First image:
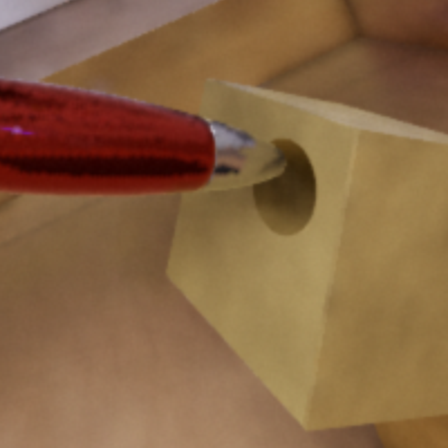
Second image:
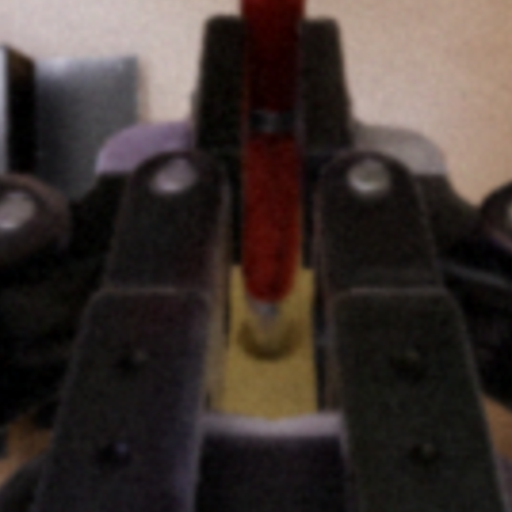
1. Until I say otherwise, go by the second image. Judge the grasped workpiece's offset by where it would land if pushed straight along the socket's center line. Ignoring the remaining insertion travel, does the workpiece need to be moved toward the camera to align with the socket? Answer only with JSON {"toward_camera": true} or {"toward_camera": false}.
{"toward_camera": false}

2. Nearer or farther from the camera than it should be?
nearer
